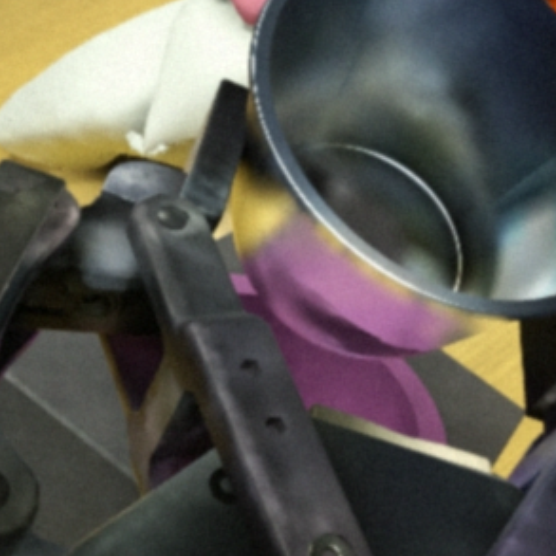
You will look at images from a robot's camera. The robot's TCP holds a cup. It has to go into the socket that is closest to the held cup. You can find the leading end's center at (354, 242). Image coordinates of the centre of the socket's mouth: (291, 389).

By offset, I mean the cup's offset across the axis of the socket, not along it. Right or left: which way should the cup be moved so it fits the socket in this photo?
right
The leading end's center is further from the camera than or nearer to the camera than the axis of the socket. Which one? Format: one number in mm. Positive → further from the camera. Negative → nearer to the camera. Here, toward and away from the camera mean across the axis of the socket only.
1
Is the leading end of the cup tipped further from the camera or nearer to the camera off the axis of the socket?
further
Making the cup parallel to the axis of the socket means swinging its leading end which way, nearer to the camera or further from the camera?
nearer
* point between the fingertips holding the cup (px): (398, 171)
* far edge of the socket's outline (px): (328, 320)
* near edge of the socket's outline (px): (241, 479)
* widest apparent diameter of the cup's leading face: 252 px
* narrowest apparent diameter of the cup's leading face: 203 px
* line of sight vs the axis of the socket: 52.7°
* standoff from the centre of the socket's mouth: 44 mm
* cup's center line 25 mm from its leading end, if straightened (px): (404, 151)
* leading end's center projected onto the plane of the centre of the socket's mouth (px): (278, 379)
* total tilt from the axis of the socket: 27.4°
